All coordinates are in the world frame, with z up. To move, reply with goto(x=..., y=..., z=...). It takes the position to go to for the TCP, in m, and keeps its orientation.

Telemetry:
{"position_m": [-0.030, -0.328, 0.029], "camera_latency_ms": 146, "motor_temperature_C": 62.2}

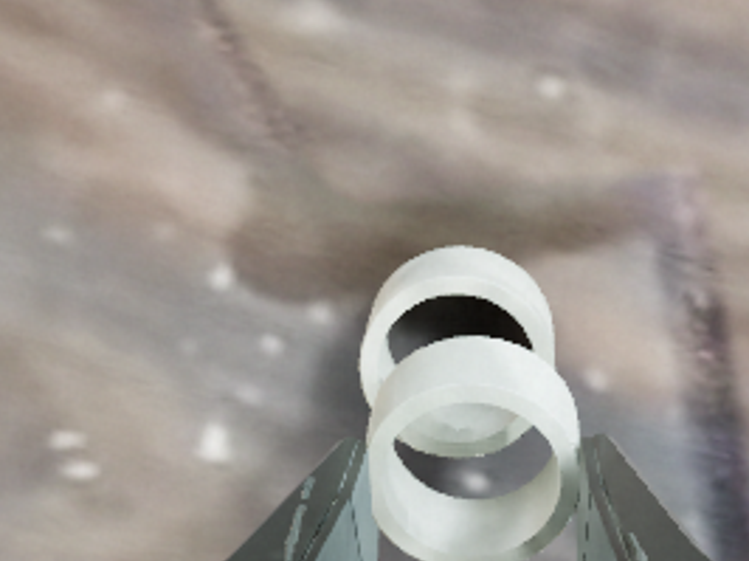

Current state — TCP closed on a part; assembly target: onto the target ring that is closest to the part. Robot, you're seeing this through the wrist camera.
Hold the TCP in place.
goto(x=-0.030, y=-0.328, z=0.029)
